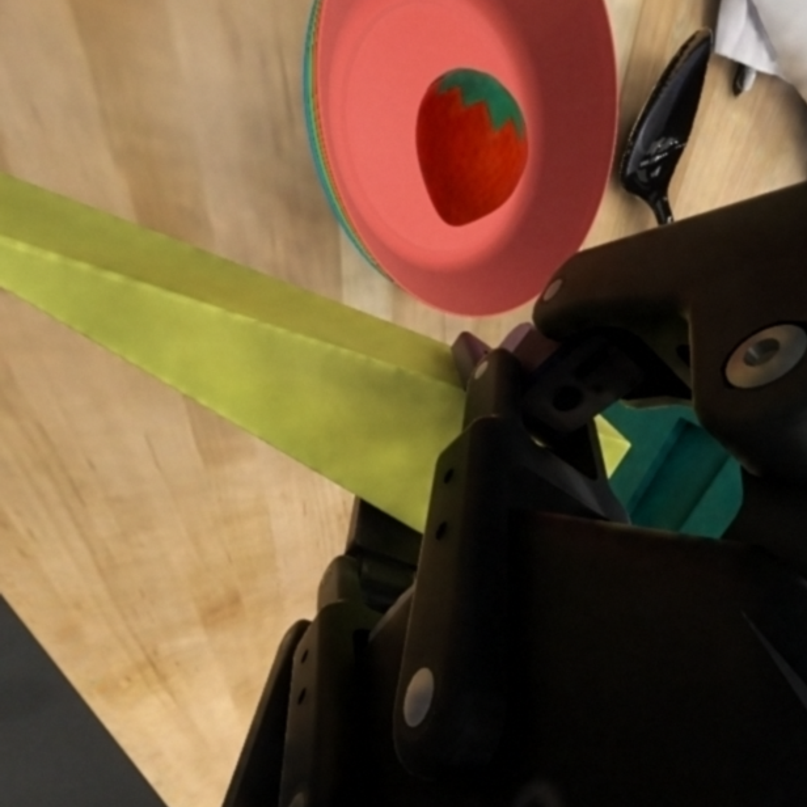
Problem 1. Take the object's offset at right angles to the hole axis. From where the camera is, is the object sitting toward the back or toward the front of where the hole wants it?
front

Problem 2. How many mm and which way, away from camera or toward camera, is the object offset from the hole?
10 mm toward the camera.

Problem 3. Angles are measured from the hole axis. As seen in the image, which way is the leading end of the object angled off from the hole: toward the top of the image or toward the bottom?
bottom

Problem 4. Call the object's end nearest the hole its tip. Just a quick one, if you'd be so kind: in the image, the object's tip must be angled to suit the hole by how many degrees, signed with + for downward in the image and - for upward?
-3.9°

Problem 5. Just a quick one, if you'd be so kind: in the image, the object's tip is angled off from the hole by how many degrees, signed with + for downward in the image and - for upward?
+3.9°

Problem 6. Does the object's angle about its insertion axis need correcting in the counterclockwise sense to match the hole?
Yes.

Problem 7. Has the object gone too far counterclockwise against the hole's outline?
No

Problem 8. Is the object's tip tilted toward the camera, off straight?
Yes.

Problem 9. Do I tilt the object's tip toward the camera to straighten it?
No.

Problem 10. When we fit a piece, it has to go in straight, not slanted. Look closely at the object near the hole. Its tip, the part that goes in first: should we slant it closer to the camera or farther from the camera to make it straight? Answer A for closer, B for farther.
B

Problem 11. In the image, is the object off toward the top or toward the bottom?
Bottom

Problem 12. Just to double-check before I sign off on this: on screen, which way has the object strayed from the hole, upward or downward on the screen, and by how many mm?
Downward, 10 mm
